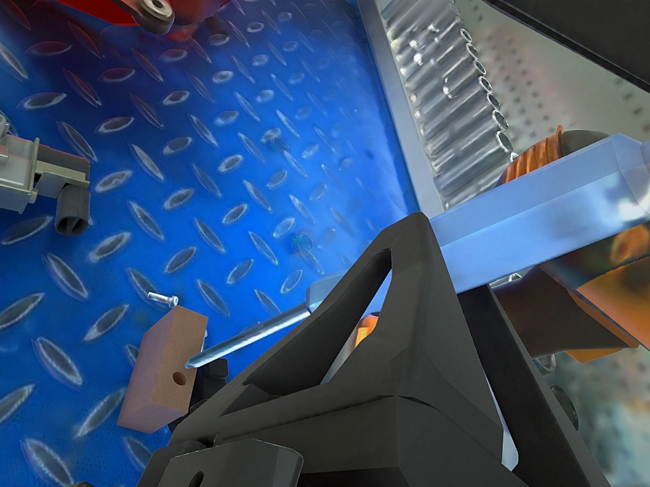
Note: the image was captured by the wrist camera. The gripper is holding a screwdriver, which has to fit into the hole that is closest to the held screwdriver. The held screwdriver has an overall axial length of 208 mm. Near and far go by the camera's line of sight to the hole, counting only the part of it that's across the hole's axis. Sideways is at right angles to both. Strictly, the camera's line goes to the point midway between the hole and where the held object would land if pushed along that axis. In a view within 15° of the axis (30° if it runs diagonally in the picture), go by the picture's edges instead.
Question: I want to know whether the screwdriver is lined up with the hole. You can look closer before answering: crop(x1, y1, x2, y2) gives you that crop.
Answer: crop(130, 320, 230, 420)
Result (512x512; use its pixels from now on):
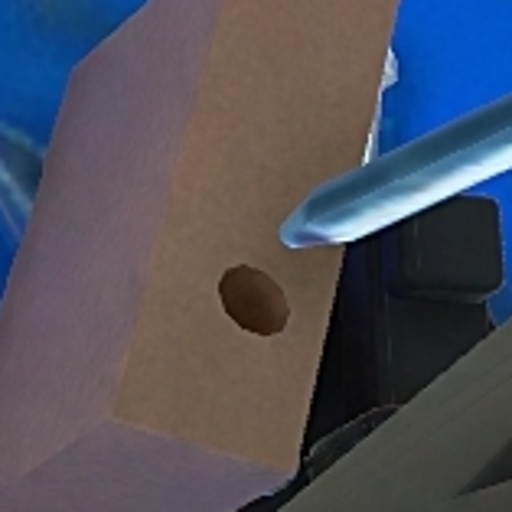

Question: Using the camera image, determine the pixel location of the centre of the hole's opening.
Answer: [253, 300]

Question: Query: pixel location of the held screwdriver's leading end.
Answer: [289, 235]

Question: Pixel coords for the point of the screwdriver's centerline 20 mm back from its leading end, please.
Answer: [407, 186]

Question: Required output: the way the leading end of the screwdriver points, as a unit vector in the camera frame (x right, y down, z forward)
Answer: [-0.66, 0.36, 0.66]

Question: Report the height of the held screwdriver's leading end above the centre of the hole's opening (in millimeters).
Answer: 6

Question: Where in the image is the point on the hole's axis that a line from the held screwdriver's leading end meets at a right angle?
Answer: [286, 278]

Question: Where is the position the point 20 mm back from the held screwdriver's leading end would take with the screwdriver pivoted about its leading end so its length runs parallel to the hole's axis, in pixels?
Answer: [399, 159]

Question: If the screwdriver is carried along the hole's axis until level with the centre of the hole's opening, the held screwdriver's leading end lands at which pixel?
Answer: [256, 258]

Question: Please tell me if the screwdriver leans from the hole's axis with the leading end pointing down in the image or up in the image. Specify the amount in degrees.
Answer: 6 degrees up

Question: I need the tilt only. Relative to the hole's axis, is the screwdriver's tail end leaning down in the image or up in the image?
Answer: down

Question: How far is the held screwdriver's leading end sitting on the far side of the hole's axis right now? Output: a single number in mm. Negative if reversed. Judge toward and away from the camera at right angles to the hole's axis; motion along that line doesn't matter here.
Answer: +3
